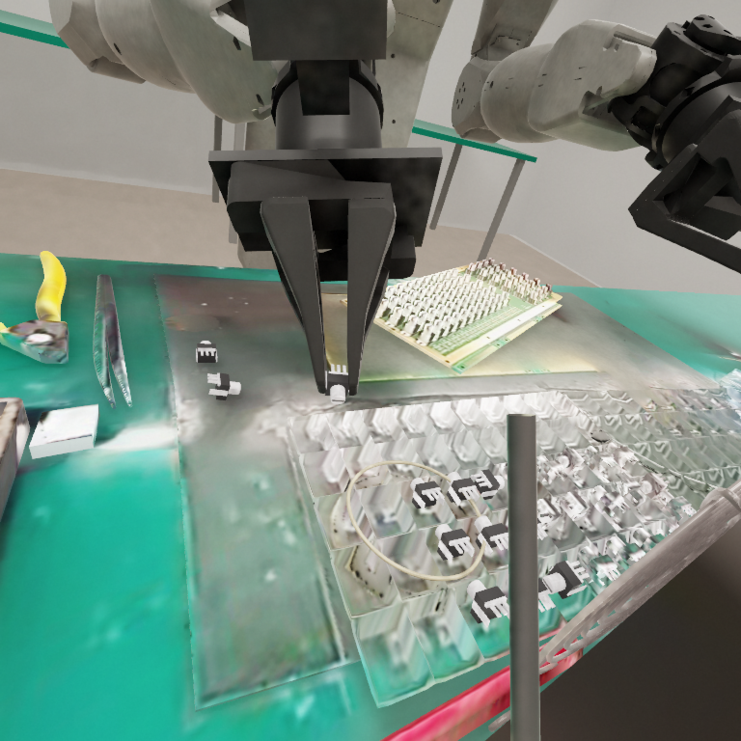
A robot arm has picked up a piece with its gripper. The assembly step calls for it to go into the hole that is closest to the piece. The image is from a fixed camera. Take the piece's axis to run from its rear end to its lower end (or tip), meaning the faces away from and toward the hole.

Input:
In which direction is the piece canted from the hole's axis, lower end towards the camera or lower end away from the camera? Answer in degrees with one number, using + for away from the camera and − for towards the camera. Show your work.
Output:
Lower end at (335, 392)
10 mm back along its center line: (339, 377)
If it were straight, that would be at (340, 374)
The difference has a component of 2.9 px towards the camera
At about 1.33 px/mm, that's 2.9 / 1.33 = 2.2 mm
Its rear end leans asin(2.2 / 10) = 13° that way, so its lower end points away from the camera
=> 13

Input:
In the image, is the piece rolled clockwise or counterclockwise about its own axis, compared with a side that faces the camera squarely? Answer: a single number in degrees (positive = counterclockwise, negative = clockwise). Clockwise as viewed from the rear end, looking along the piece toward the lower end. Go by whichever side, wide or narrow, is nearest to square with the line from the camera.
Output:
13

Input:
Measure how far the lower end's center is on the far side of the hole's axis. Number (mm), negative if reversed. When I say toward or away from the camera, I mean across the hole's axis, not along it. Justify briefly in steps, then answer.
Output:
Lower end at (335, 392), hole at (312, 433)
Gap along the axis ≈ 25.3 mm
Pushed straight in, it lands at (325, 433)
Its miss has a component of 2.6 px away from the camera
Scale that way ≈ 1.46 px/mm
Offset = 2.6 / 1.46 = 1.8 mm
=> 1.8

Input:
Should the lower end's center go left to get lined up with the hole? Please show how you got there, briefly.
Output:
Lower end at (335, 392), hole at (312, 433)
Gap along the axis ≈ 25.3 mm
Pushed straight in, it lands at (325, 433)
Its miss has a component of 13.0 px right
Scale that way ≈ 2.12 px/mm
Offset = 13.0 / 2.12 = 6.1 mm
=> Yes

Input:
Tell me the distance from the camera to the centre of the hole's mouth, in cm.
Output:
20.6 cm

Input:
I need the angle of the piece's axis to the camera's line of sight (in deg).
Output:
40

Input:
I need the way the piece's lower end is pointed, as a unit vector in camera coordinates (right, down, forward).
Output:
[-0.22, 0.66, 0.72]
